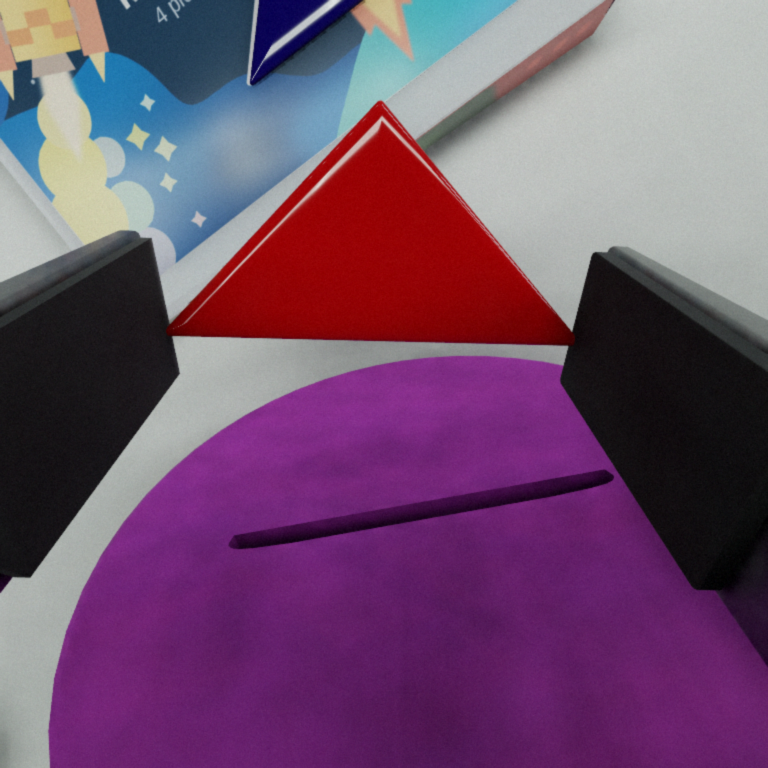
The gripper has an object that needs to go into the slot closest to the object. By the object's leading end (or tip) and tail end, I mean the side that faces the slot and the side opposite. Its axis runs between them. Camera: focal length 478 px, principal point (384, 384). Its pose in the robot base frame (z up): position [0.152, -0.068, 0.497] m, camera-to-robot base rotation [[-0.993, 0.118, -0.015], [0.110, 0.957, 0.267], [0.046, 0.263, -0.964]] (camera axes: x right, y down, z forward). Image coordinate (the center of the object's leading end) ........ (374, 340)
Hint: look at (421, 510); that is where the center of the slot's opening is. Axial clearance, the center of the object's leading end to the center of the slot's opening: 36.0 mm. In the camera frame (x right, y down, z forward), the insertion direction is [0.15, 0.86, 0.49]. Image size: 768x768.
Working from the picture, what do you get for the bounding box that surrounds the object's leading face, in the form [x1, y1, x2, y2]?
[165, 333, 577, 347]
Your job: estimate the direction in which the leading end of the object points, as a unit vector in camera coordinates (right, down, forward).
[-0.03, 0.94, 0.35]
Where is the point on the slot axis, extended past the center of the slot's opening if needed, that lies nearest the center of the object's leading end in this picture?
(398, 364)
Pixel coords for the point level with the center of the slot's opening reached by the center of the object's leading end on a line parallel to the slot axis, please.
(399, 477)
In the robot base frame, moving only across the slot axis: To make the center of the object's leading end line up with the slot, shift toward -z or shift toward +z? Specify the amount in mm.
+z, 11.4 mm
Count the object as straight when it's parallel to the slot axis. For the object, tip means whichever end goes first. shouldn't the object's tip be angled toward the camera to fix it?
no
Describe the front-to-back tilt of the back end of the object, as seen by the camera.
Leaning away from the camera
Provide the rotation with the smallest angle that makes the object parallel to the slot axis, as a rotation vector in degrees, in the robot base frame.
[-9, 2, 11]
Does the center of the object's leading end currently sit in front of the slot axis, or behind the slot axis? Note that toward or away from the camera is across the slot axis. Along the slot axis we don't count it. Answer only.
behind
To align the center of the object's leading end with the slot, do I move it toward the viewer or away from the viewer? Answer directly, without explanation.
toward
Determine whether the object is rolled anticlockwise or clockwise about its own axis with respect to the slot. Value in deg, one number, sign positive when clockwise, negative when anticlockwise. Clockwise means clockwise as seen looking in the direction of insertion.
3
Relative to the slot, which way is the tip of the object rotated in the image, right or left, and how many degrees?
Left, 11 degrees
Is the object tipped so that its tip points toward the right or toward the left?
Its tip points toward the left.
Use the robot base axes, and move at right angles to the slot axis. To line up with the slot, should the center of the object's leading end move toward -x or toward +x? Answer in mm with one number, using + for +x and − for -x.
-3.6
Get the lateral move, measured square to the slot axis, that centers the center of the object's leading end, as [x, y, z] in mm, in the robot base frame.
[-3.6, 2.7, 11.4]
